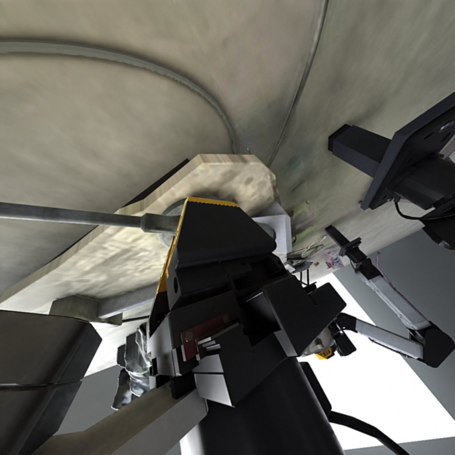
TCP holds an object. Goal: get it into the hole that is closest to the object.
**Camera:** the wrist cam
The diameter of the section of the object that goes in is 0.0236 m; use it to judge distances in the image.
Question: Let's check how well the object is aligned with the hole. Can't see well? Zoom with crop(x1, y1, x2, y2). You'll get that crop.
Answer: crop(220, 180, 320, 280)
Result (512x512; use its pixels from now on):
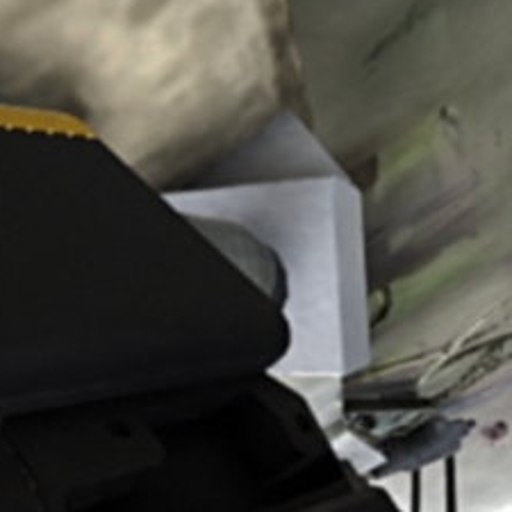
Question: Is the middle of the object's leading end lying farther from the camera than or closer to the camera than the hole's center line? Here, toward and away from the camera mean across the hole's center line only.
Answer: closer
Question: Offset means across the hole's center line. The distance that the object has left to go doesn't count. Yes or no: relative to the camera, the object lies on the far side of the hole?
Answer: No
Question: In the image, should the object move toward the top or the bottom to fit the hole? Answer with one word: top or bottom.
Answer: bottom
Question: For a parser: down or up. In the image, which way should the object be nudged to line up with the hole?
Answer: down
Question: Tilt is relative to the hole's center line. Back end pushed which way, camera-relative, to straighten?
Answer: Toward the camera.
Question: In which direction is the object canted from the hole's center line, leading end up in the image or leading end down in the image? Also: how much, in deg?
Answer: 1 degree down
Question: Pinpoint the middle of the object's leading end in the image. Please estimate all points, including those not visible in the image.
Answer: [244, 274]
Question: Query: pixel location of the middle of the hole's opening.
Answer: [232, 286]
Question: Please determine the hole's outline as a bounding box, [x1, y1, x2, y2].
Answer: [181, 232, 288, 340]
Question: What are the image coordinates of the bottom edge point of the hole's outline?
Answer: [230, 341]
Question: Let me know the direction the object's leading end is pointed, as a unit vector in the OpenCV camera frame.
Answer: [0.84, 0.08, 0.53]
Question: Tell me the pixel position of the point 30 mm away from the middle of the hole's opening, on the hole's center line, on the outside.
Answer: [184, 285]
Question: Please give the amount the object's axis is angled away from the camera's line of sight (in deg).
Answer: 42
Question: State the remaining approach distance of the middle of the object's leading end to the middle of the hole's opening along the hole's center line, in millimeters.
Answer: 6.9 mm
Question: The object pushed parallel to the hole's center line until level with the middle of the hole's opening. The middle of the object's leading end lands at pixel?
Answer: [253, 275]
